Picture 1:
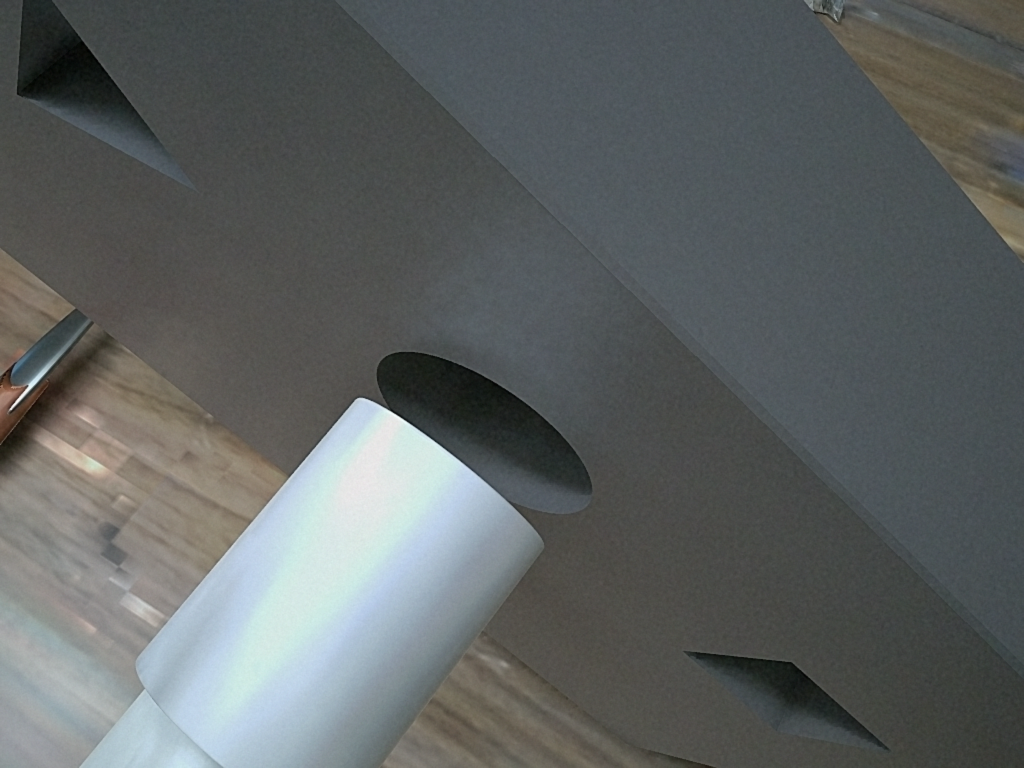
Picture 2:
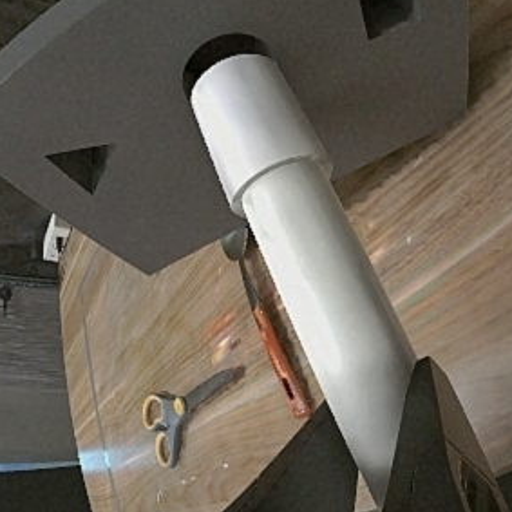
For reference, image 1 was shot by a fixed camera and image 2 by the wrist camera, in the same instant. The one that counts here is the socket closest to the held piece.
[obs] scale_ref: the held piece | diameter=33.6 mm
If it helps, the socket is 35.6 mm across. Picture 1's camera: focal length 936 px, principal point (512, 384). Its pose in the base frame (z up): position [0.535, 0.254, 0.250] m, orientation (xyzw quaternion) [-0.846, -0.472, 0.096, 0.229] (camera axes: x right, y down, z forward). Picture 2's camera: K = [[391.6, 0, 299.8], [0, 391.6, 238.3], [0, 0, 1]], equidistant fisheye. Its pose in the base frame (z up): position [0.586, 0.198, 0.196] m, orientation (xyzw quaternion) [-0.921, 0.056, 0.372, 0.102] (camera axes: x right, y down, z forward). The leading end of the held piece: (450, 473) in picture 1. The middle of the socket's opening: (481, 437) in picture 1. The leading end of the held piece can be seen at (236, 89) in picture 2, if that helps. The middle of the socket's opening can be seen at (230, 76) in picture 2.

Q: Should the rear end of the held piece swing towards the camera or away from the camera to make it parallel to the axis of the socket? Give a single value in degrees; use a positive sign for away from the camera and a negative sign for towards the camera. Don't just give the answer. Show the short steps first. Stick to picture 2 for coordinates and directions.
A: If it were straight, the held piece would be seen about 36° from end-on
It's seen about 49° from end-on
Its rear end leans 49 - 36 = 13° away from the camera, so its leading end points towards the camera
=> -13

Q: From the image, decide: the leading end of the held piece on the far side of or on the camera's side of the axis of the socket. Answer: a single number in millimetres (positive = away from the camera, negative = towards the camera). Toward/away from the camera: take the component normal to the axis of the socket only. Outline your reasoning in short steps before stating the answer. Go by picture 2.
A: Picture 2: leading end at (236, 89), socket at (230, 76)
Picture 1: leading end at (450, 473), socket at (481, 437)
Let g be the gap along the axis, d the offset away from picture 2's camera, and s the offset to the right in picture 2
s ≈ 0.1 mm
In picture 2 it looks 5.4 mm out along the axis: 0.55 g + 0.84 d = 5.4
In picture 1 it looks 6.6 mm out along the axis: 0.93 g + 0.35 d + 0.14 s = 6.6
Solving: g = 6.2 mm, d = 2.4 mm
=> 2.4

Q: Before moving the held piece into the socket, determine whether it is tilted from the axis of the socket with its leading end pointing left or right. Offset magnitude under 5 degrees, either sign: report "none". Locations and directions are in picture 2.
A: none
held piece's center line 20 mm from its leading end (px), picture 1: (358, 588)
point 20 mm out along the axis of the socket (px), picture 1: (402, 553)
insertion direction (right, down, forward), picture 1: [0.50, -0.74, 0.44]
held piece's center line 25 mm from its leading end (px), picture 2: (261, 141)
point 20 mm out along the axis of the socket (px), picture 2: (243, 106)
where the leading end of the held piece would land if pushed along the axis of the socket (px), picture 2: (232, 81)
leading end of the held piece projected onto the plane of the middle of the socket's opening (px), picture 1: (473, 439)

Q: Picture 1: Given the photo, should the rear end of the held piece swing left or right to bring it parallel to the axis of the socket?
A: right

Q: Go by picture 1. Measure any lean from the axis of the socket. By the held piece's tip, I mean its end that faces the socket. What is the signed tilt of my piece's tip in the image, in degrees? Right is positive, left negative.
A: 4°
